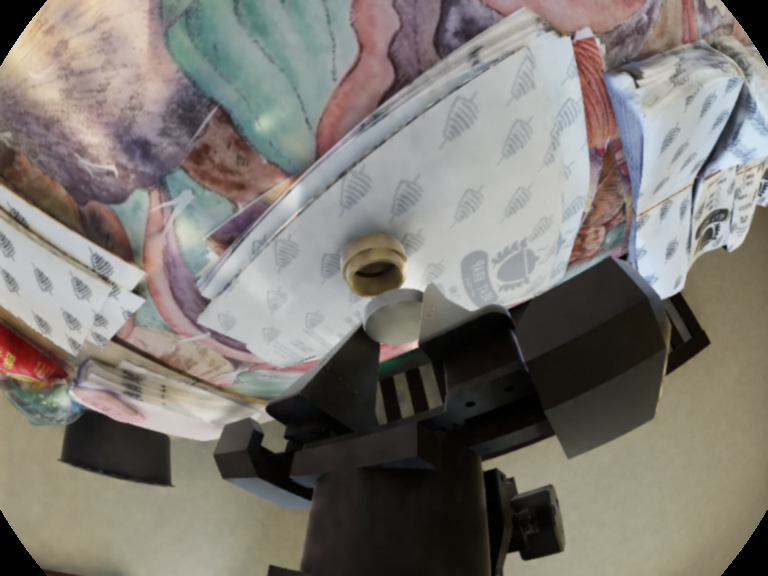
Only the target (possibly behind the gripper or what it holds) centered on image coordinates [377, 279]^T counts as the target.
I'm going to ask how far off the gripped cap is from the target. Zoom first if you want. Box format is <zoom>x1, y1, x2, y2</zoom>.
<zoom>320, 220, 480, 380</zoom>
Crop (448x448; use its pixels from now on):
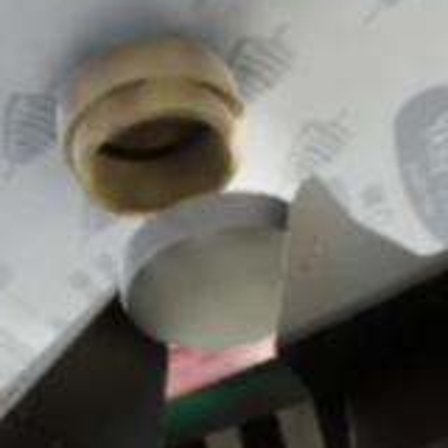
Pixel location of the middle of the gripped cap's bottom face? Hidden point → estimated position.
(220, 259)
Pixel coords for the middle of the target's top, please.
(160, 167)
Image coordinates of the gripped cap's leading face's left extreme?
(121, 279)
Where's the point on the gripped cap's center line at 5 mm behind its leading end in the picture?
(224, 280)
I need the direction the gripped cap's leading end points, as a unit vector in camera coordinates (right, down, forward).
[-0.12, -0.72, 0.68]
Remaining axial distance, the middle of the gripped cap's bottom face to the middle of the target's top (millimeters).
20.6 mm
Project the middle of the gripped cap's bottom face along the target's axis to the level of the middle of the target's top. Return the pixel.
(200, 177)
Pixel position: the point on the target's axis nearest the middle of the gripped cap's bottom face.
(178, 251)
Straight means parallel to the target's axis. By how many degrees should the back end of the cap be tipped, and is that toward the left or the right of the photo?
2°, toward the right.
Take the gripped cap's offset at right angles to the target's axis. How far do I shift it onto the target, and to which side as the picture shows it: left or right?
7.5 mm to the left
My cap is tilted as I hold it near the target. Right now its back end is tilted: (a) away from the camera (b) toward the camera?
b
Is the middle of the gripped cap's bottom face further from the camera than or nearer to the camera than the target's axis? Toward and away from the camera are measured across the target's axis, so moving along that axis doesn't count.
further
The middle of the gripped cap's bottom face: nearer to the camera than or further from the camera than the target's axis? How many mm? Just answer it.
6.2 mm further
